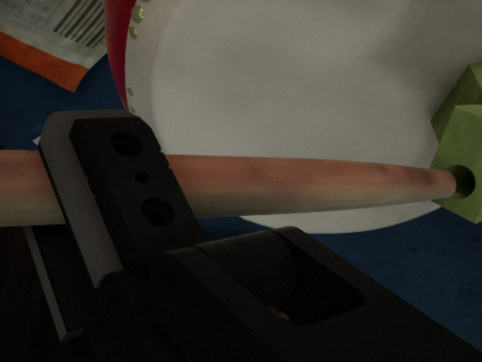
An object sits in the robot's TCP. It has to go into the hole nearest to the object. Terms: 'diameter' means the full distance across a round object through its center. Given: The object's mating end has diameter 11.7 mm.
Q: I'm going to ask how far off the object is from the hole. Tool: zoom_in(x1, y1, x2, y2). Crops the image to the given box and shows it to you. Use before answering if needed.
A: zoom_in(342, 100, 482, 240)
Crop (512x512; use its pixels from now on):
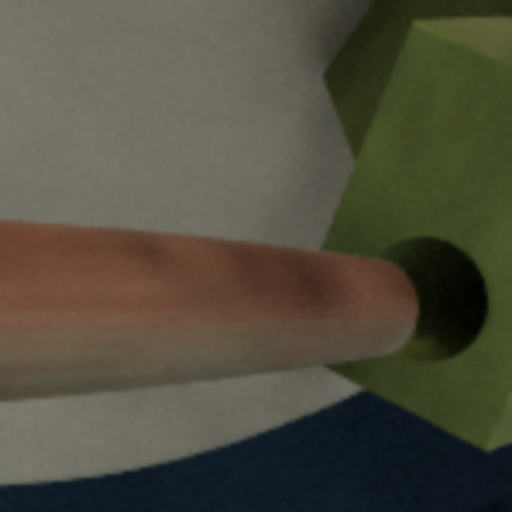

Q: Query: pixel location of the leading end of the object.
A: x=385, y=307

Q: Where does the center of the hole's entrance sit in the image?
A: x=424, y=299

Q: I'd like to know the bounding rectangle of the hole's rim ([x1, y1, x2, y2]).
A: [363, 236, 487, 361]

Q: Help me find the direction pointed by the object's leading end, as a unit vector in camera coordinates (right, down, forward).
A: [0.82, 0.00, 0.57]

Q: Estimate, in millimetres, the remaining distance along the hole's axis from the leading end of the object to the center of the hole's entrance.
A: 8.8 mm

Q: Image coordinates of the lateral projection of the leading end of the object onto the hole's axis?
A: x=386, y=309

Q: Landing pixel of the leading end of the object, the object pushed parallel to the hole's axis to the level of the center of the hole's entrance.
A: x=423, y=297

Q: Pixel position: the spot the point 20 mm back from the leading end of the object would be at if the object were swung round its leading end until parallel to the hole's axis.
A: x=287, y=333

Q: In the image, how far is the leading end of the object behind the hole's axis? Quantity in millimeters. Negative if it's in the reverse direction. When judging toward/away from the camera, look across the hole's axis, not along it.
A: 0.0

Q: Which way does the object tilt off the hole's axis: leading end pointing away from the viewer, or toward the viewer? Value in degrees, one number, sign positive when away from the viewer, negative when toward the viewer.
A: -9

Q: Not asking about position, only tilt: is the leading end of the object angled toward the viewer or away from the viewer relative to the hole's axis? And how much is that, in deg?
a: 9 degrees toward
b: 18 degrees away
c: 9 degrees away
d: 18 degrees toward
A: a

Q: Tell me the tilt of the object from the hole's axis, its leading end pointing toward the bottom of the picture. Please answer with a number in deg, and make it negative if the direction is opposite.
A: 9

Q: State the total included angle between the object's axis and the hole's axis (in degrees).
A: 13 degrees
